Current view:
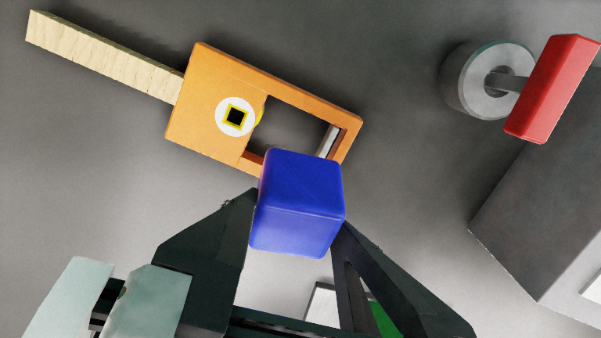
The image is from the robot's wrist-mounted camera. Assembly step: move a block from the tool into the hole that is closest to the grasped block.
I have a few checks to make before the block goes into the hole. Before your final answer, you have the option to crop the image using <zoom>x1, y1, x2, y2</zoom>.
<zoom>160, 10, 430, 280</zoom>
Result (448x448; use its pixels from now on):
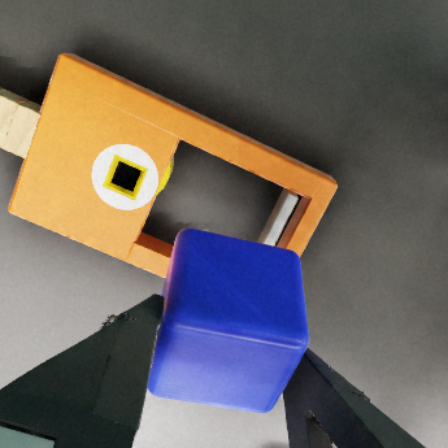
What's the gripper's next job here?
Swing the block's tail end 22° toward the camera, pivoting on its leading end. Turn it 10° clockwise, as seen from its tail end. Move the block 3 mm left and 11 mm toward the camera. Then push it straight in.
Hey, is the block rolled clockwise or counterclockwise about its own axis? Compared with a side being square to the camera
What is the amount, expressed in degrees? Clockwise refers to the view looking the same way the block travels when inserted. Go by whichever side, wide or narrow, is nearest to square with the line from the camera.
clockwise, 13°
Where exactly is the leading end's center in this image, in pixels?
(227, 276)
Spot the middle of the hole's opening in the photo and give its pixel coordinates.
(221, 220)
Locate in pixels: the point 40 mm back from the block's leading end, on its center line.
(224, 372)
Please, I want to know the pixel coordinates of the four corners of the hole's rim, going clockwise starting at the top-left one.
(178, 137), (311, 198), (260, 295), (134, 242)
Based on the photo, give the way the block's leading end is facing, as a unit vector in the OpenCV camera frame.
[0.01, -0.67, 0.74]
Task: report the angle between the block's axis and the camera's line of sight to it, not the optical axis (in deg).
44°
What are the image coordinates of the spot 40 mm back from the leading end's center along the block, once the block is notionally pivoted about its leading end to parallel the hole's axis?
(226, 330)
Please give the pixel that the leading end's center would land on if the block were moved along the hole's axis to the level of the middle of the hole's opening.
(227, 247)
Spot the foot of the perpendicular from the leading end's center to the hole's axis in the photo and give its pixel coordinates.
(220, 245)
